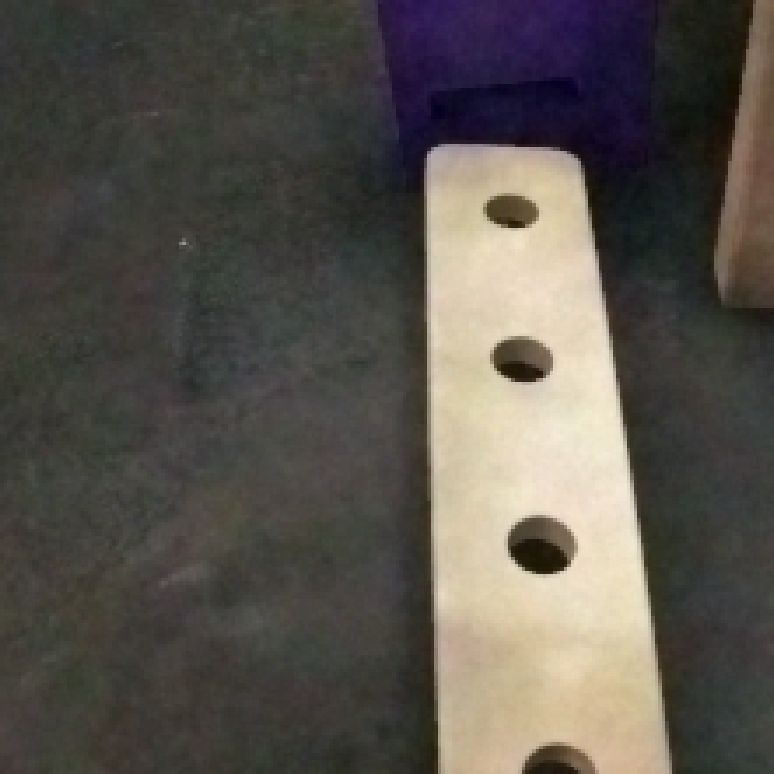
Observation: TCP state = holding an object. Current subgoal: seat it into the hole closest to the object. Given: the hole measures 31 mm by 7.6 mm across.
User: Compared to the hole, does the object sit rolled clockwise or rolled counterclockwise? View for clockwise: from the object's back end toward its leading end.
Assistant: Clockwise

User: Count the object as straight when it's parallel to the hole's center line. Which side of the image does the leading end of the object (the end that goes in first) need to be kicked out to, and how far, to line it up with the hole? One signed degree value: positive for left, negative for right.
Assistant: 3°

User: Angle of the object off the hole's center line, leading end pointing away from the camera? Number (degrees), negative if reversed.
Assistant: 3

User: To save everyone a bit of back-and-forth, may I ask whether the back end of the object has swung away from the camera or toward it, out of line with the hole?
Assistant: Toward

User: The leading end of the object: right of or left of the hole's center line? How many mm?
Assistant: 3.1 mm left

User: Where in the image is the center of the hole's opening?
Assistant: (505, 97)

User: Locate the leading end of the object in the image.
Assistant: (501, 155)

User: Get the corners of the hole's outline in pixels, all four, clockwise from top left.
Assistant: (426, 92), (581, 76), (581, 104), (430, 120)

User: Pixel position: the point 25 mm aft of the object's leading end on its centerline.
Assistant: (508, 235)

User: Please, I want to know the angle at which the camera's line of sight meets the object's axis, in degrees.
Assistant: 37

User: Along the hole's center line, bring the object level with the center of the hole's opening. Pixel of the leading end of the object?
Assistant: (492, 110)
